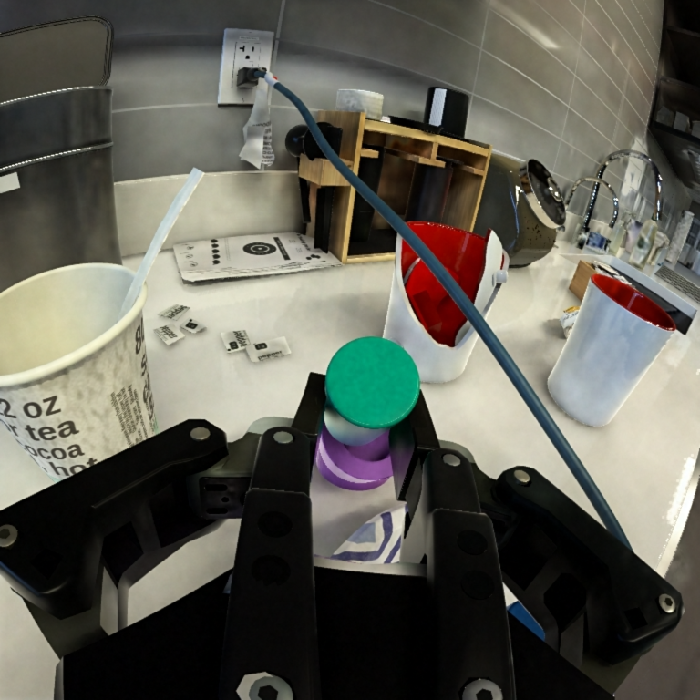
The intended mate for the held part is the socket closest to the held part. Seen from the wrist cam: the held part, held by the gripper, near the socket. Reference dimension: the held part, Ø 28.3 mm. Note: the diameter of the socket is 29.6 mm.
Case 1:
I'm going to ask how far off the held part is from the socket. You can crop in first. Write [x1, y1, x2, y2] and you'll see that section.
[280, 290, 460, 470]
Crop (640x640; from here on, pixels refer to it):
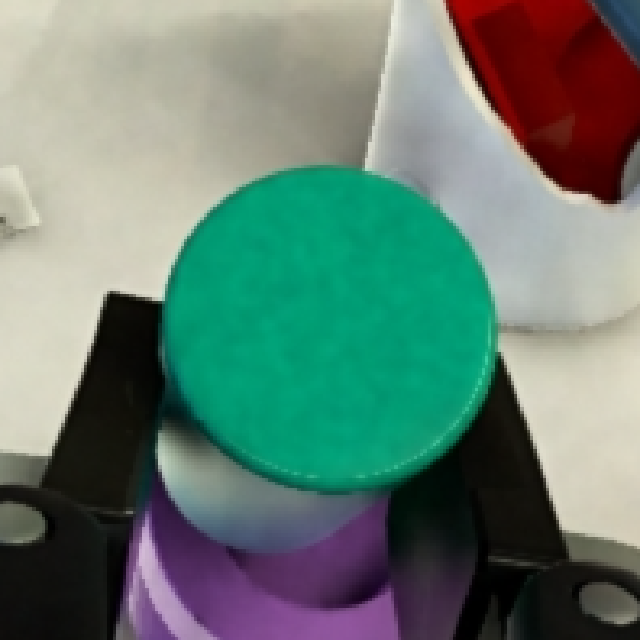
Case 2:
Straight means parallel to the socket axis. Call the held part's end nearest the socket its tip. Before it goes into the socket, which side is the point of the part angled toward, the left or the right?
It's angled toward the right.
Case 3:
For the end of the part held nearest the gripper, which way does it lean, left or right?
left
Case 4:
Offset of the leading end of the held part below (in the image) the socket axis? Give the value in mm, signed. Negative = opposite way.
-6.1
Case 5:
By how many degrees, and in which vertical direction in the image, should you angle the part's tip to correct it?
3° down
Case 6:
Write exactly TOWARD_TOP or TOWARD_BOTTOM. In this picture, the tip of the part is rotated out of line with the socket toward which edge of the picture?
TOWARD_TOP
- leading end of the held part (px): (267, 445)
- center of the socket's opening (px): (326, 497)
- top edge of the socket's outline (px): (324, 388)
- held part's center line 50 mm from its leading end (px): (317, 352)
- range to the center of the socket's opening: 16.5 cm
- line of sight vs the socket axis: 14°
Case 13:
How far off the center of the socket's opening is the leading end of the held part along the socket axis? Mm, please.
Can't tell exactly from nearly end-on: roughly 0 to 11 mm. A look from the side would settle it.
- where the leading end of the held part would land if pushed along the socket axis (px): (263, 451)
